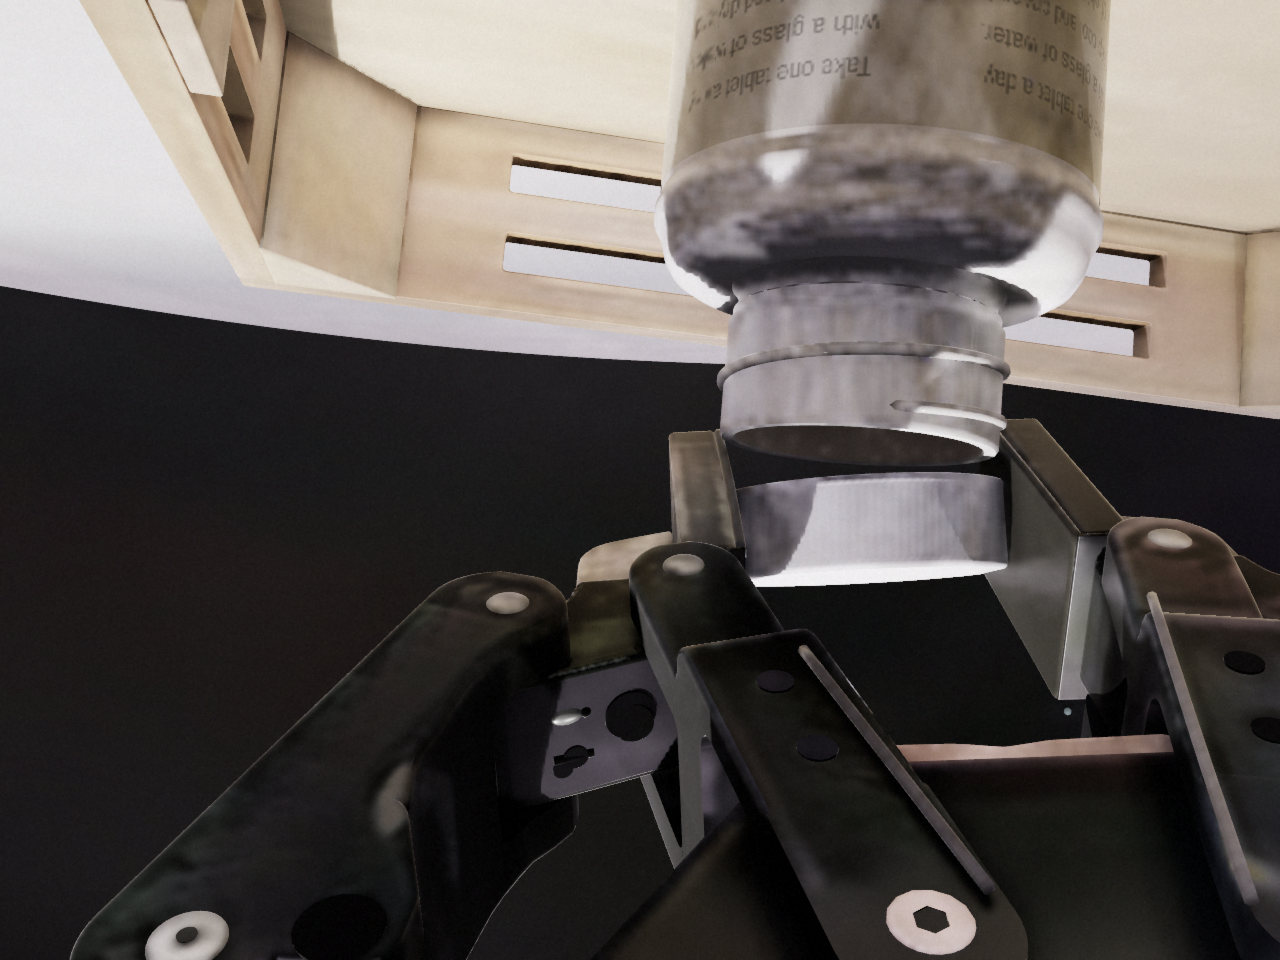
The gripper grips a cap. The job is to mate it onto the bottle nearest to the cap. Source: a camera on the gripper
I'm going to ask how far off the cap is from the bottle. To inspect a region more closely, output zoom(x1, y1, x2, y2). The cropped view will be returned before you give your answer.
zoom(580, 290, 1060, 770)
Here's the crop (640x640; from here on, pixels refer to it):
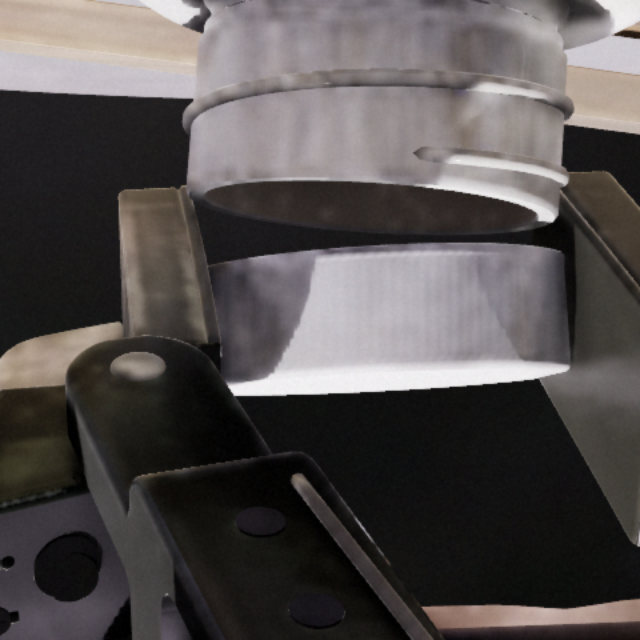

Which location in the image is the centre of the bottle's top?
(368, 209)

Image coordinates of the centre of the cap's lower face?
(365, 271)

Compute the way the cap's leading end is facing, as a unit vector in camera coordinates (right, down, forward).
[-0.04, -0.99, 0.14]

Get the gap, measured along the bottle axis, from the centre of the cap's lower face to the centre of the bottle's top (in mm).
4.6 mm

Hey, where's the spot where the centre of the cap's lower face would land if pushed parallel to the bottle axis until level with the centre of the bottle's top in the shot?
(368, 227)

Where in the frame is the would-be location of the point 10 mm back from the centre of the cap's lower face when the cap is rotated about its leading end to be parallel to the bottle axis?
(358, 368)

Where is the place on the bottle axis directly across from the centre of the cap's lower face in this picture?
(365, 256)

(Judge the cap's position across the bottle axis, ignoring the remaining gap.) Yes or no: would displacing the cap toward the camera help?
Yes
